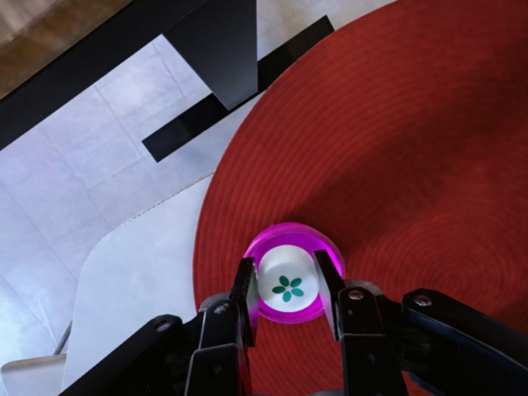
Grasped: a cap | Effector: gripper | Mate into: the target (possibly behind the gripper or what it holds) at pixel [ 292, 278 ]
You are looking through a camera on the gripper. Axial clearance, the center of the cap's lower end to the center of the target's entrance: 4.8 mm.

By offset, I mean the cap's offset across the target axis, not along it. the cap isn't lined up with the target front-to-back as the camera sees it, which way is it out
forward, toward the camera
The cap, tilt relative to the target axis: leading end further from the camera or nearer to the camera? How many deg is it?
6.5 degrees nearer
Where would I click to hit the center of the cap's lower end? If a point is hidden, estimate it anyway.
[286, 268]
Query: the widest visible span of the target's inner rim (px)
96
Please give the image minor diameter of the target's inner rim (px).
87
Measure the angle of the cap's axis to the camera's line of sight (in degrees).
34.7
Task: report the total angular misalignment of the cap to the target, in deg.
7.7
